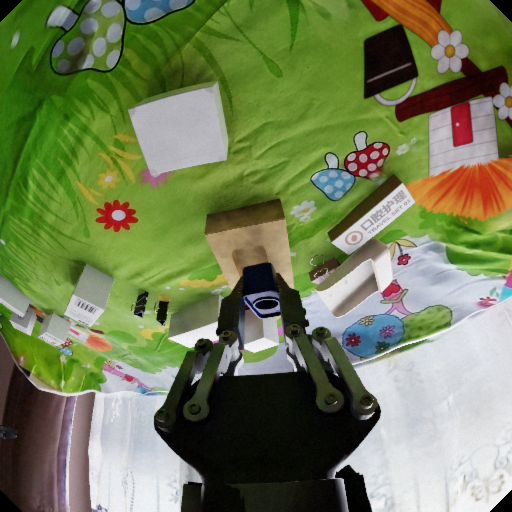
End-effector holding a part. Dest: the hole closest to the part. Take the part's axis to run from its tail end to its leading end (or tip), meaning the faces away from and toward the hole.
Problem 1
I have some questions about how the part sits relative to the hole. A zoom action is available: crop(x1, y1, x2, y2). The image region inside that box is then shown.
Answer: crop(200, 200, 320, 320)
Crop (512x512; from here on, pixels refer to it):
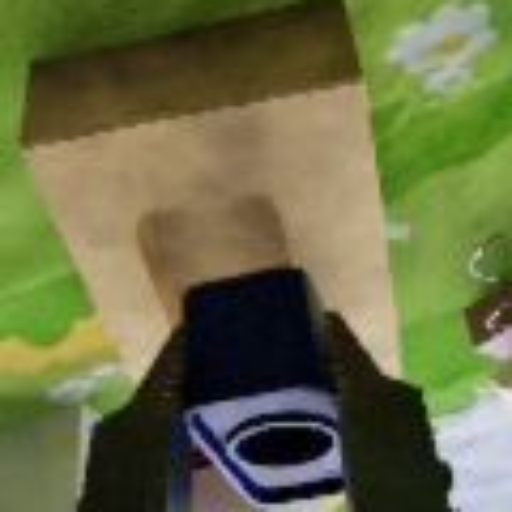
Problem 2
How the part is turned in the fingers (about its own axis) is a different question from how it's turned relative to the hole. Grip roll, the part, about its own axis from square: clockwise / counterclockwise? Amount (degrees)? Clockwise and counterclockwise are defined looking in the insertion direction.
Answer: counterclockwise, 11 deg
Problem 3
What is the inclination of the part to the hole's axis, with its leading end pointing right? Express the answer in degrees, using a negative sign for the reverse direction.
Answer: 1
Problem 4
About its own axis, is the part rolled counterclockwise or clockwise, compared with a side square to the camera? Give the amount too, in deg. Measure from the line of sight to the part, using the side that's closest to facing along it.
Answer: counterclockwise, 13 deg
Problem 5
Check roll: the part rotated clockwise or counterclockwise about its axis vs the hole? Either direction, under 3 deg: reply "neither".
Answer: counterclockwise
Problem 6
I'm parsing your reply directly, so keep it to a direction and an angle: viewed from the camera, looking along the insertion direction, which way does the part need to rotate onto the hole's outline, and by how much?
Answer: clockwise 6°
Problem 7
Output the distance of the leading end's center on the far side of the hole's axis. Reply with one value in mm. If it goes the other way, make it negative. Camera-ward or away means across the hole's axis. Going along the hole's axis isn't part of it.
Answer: 0
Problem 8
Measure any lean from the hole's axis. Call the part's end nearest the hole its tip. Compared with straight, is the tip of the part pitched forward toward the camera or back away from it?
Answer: The tip is pitched forward toward the camera.
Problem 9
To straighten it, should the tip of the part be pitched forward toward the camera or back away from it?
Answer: The tip should be pitched back away from the camera.
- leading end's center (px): (273, 334)
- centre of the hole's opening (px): (227, 290)
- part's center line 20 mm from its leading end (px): (282, 430)
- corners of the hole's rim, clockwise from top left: (125, 216), (274, 188), (313, 351), (189, 372)
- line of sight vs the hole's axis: 50 deg
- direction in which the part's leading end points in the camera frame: [-0.06, -0.80, 0.59]
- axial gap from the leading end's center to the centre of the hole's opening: 12 mm
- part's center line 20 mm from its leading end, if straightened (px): (283, 424)
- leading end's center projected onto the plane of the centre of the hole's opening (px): (268, 286)
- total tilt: 6 deg
